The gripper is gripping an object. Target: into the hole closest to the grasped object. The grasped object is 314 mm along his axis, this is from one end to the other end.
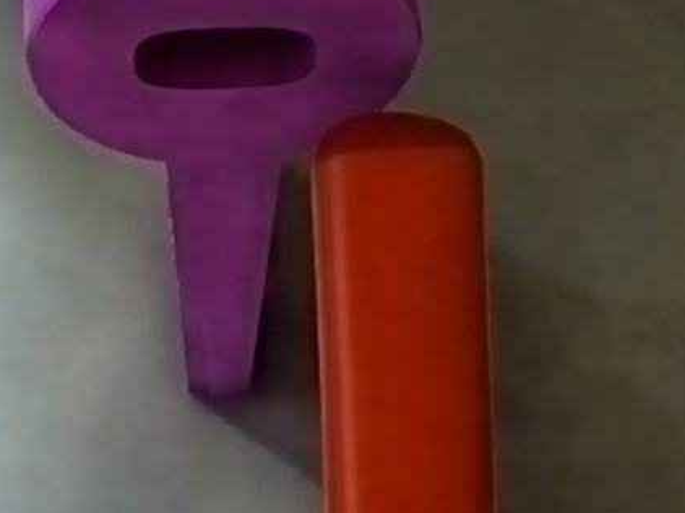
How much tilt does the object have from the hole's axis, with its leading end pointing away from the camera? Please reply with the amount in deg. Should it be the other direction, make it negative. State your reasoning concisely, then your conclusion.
Leading end at (395, 124)
30 mm back along its center line: (405, 384)
If it were straight, that would be at (430, 394)
The difference has a component of 10.7 px closer to the camera
At about 4.97 px/mm, that's 10.7 / 4.97 = 2.2 mm
Its rear end leans asin(2.2 / 30) = 4° that way, so its leading end points farther from the camera
Final answer: 4

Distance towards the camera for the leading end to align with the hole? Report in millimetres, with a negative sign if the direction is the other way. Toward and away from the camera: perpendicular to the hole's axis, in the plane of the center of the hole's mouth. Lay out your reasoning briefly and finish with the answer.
Leading end at (395, 124), hole at (225, 59)
Gap along the axis ≈ 7.2 mm
Pushed straight in, it lands at (388, 64)
Its miss has a component of 22.1 px farther from the camera
Scale that way ≈ 5.82 px/mm
Offset = 22.1 / 5.82 = 3.8 mm
Final answer: 3.8

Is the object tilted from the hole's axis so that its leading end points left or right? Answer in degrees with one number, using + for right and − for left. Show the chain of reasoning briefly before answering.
Leading end at (395, 124)
30 mm back along its center line: (405, 384)
If it were straight, that would be at (430, 394)
The difference has a component of 24.0 px left
At about 10.93 px/mm, that's 24.0 / 10.93 = 2.2 mm
Its rear end leans asin(2.2 / 30) = 4° that way, so its leading end points right
Final answer: 4

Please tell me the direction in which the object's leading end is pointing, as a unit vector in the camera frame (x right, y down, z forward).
[-0.03, -0.81, 0.58]

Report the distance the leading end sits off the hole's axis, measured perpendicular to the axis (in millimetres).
16.5 mm
